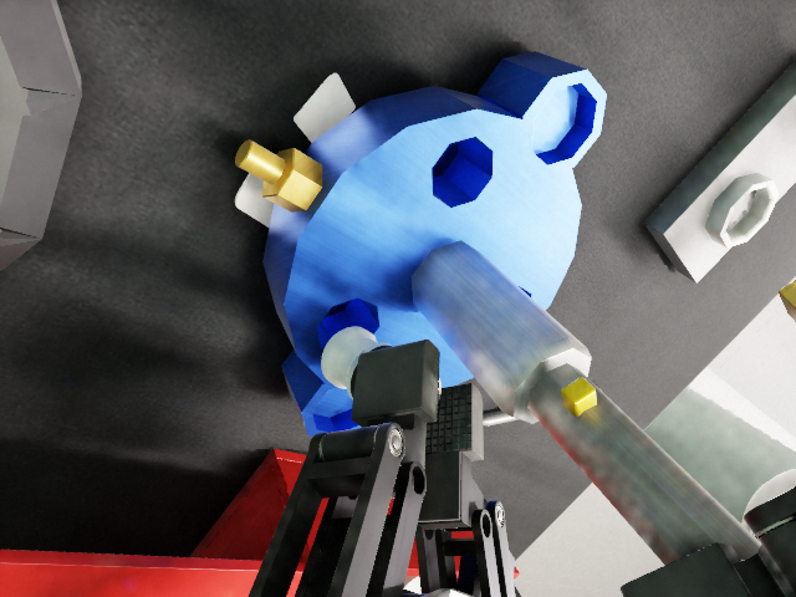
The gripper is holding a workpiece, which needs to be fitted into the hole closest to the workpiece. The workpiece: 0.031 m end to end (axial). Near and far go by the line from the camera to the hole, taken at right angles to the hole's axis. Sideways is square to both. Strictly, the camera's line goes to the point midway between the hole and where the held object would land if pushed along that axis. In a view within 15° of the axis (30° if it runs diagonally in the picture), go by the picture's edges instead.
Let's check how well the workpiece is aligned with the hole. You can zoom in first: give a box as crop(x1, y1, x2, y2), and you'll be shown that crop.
crop(260, 260, 430, 430)
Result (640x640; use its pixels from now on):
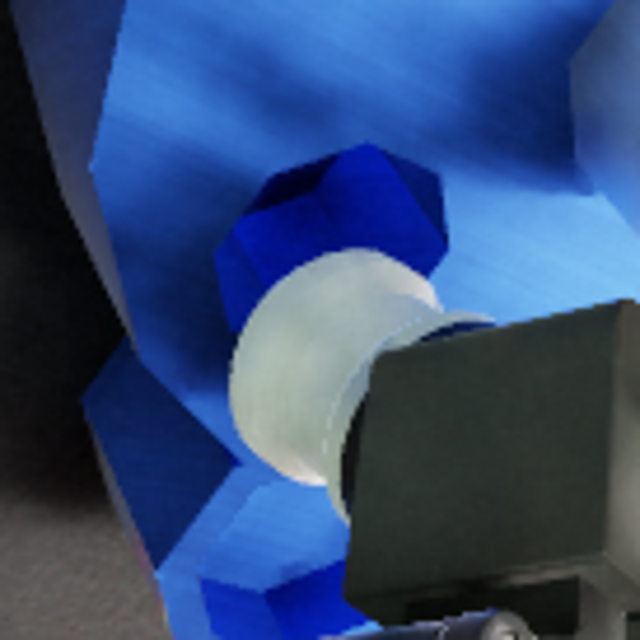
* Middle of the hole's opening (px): (336, 252)
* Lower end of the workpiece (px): (320, 352)
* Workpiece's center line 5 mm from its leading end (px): (357, 378)
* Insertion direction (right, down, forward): [-0.42, -0.54, 0.73]
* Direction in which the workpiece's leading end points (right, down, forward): [-0.63, -0.32, 0.70]
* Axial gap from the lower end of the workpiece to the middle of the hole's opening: 5 mm
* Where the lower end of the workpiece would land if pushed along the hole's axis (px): (298, 314)
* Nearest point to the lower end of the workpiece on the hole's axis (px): (359, 289)
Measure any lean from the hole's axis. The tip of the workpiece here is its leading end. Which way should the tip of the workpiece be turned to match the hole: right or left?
Right
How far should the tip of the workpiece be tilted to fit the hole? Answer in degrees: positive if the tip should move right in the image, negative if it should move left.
+17°
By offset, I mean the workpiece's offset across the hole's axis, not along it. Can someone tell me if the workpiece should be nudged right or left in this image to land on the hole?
It should be nudged right.
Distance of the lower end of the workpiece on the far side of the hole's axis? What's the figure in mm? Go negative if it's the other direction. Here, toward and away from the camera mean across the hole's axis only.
4
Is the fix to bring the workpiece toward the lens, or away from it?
Toward the lens, 4 mm.
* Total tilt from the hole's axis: 17°
